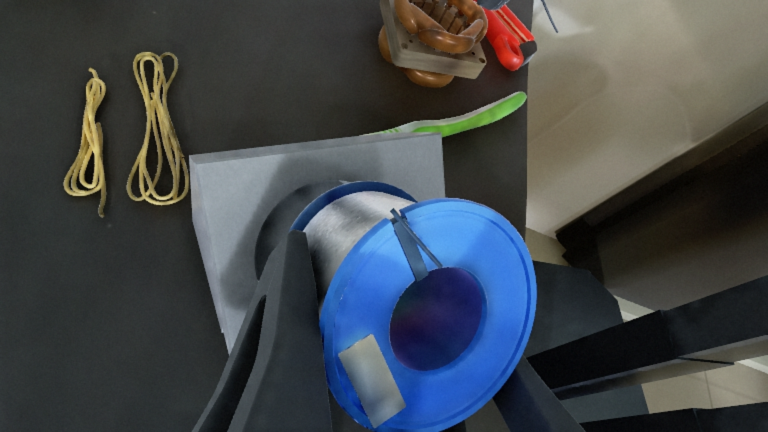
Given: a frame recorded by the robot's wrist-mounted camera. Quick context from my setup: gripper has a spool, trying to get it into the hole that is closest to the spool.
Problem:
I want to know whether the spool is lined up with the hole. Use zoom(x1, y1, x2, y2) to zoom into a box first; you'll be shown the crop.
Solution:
zoom(230, 40, 520, 330)
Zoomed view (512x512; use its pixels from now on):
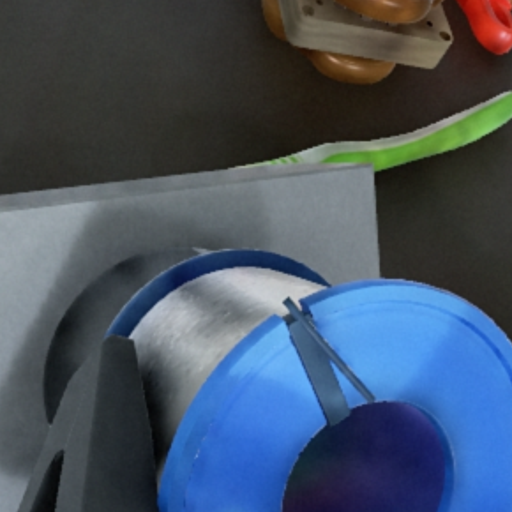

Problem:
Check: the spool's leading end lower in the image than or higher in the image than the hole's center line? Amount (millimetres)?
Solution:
3.0 mm higher

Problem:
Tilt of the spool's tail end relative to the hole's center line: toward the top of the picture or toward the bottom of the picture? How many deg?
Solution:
1° down

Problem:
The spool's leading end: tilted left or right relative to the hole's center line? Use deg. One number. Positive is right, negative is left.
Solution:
0
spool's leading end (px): (234, 395)
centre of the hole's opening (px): (178, 378)
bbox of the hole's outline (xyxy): [43, 247, 294, 502]
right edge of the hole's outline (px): (295, 363)
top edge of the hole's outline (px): (175, 246)
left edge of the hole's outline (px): (43, 394)
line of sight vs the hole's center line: 24°
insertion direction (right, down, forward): [-0.43, -0.17, 0.89]
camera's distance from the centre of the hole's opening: 14.6 cm
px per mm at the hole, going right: 5.1
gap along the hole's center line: 24.0 mm
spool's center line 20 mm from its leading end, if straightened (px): (290, 434)
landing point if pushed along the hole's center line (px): (185, 361)
